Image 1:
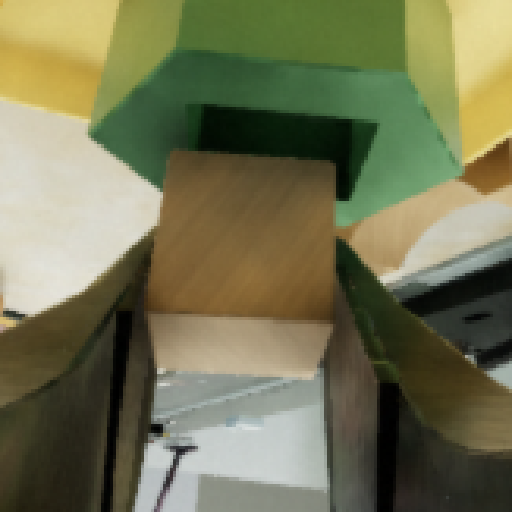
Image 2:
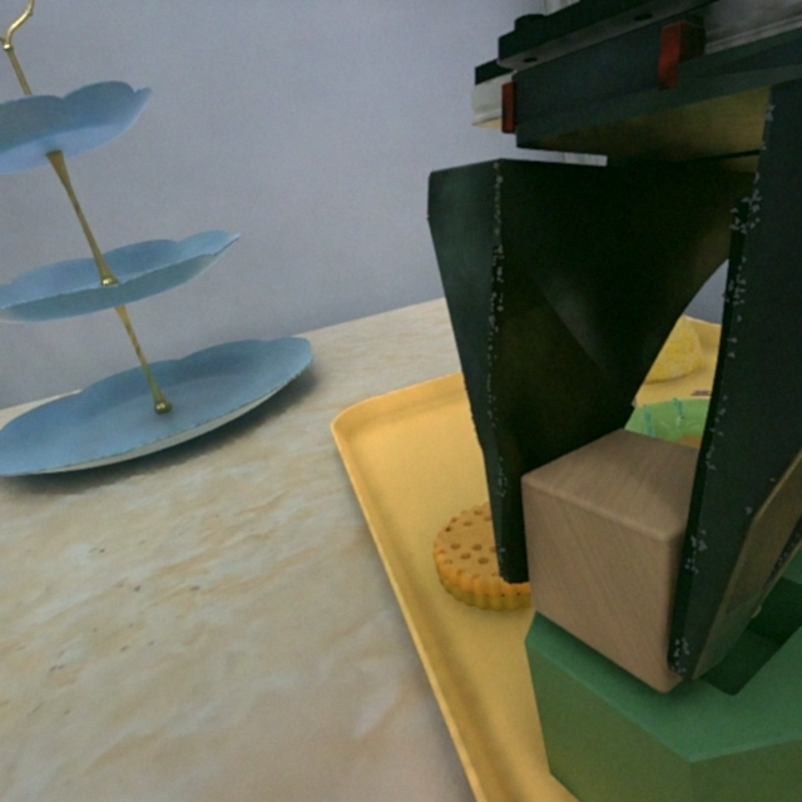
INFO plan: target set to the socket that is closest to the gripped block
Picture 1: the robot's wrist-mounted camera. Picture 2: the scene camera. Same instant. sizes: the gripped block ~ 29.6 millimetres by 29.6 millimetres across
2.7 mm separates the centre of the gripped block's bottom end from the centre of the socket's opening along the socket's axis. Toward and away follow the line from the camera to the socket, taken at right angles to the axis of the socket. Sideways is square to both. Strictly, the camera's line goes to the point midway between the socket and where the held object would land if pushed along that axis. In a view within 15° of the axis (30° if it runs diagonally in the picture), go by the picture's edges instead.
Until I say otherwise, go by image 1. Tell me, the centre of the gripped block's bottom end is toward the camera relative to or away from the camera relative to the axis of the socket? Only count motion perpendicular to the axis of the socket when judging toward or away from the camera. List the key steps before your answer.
Image 1: leading end at (249, 194), socket at (276, 157)
Image 2: leading end at (640, 610), socket at (696, 600)
Let g be the gap along the axis, d the offset away from image 1's camera, and s the offset to the right in image 1
s ≈ -4.3 mm
In image 1 it looks 7.6 mm out along the axis: 0.89 g + 0.46 d + 0.01 s = 7.6
In image 2 it looks -2.5 mm out along the axis: 0.76 g - 0.55 d - 0.35 s = -2.5
Solving: g = 2.8 mm, d = 11.2 mm
=> away

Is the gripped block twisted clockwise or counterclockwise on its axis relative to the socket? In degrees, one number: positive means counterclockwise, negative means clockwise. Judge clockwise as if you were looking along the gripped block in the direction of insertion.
+1

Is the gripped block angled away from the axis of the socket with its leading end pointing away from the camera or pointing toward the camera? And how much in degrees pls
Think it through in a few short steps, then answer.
If it were straight, the gripped block would be seen about 66° from end-on
It's seen about 61° from end-on
Its tail end leans 66 - 61 = 5° toward the camera, so its leading end points away from the camera
=> away, 5°
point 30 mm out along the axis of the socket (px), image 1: (261, 323)
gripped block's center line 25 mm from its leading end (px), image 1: (239, 322)
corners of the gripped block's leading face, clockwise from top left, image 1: (169, 146), (335, 159), (317, 234), (175, 224)
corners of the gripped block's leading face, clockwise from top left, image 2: (529, 608), (624, 547), (762, 612), (664, 698)
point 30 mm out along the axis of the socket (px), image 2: (688, 466)
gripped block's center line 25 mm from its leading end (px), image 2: (639, 494)
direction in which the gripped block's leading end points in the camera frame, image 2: [0.14, 0.94, 0.32]
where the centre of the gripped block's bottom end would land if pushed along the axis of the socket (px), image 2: (642, 621)
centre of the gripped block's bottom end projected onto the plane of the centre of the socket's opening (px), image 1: (251, 181)

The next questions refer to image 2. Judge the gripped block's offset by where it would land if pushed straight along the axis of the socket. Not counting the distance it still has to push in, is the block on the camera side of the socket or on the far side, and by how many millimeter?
On the camera side, 6.6 mm.

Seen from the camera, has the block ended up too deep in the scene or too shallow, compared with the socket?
Too shallow
